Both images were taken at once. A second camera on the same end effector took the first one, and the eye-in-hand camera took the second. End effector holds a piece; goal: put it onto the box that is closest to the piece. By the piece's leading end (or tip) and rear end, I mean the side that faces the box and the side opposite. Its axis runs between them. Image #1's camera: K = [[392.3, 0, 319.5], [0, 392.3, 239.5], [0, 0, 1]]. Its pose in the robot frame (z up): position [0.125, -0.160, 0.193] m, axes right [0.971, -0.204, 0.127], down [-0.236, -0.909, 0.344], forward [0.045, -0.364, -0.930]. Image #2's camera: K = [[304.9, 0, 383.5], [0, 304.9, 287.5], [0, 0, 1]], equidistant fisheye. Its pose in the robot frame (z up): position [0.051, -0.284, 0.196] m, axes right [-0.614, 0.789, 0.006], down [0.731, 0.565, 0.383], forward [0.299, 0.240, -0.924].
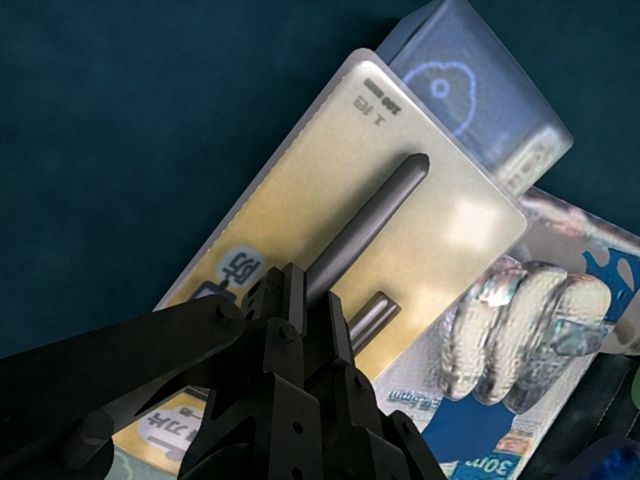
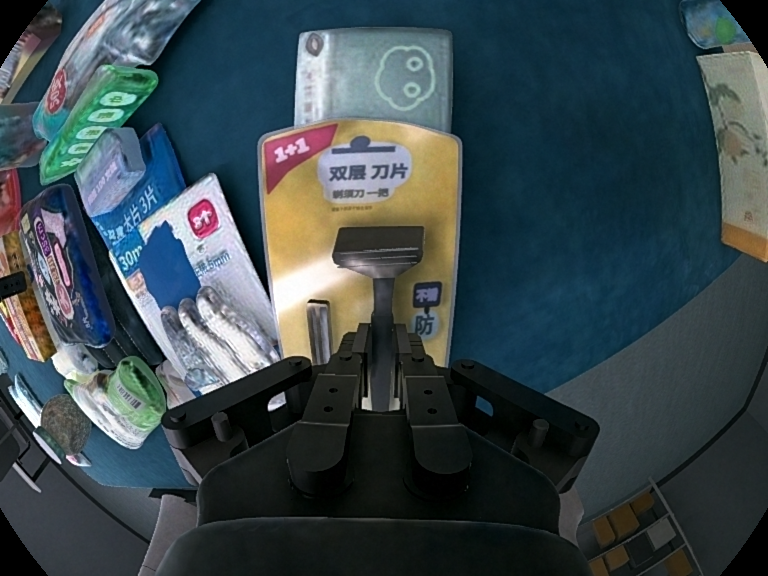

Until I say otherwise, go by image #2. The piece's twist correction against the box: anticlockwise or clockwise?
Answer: The twist correction is clockwise.
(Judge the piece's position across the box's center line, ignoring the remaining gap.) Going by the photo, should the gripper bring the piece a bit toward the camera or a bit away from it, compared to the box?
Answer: A bit toward the camera, 8.4 mm.
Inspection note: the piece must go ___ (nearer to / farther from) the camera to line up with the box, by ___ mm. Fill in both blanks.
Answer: Nearer to, 8.4 mm
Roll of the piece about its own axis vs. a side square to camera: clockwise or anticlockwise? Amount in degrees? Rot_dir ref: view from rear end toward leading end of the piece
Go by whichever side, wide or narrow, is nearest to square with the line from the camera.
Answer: Anticlockwise, 9 degrees
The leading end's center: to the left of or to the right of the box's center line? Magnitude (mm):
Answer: Left, 0.8 mm
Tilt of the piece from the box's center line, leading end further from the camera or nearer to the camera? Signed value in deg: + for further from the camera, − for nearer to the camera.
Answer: 0
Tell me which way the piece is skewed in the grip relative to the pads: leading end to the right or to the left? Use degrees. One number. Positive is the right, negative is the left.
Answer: 0
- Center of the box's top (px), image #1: (276, 331)
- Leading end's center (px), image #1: (293, 324)
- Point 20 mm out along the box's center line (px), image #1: (278, 361)
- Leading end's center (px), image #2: (362, 310)
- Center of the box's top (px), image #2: (366, 293)
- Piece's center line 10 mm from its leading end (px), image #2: (361, 319)
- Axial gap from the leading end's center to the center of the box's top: 3.5 mm
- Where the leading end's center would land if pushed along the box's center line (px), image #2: (363, 307)
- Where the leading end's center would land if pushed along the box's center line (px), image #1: (292, 320)
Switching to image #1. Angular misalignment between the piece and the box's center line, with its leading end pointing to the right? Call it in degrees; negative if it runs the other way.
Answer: 0
